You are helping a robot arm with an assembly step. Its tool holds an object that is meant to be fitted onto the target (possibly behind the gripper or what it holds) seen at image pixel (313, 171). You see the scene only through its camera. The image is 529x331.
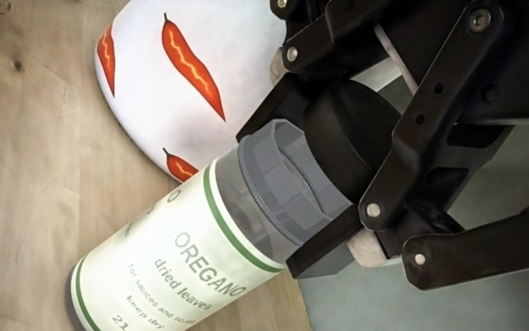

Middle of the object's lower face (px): (356, 158)
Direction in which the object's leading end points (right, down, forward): [-0.62, 0.57, 0.54]
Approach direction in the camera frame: [-0.75, 0.55, 0.37]
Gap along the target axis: 12.3 mm
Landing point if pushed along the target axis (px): (328, 177)
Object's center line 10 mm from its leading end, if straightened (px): (380, 142)
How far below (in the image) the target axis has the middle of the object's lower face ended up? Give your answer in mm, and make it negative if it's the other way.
4.8
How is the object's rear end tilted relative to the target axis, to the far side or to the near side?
Near side
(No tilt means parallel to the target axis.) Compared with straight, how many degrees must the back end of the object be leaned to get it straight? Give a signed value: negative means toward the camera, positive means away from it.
+12°
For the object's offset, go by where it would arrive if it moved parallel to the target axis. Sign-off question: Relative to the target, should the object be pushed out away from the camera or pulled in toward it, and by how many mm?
In toward the camera, 10.2 mm
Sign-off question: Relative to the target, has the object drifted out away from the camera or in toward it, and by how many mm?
Out away from the camera, 10.2 mm
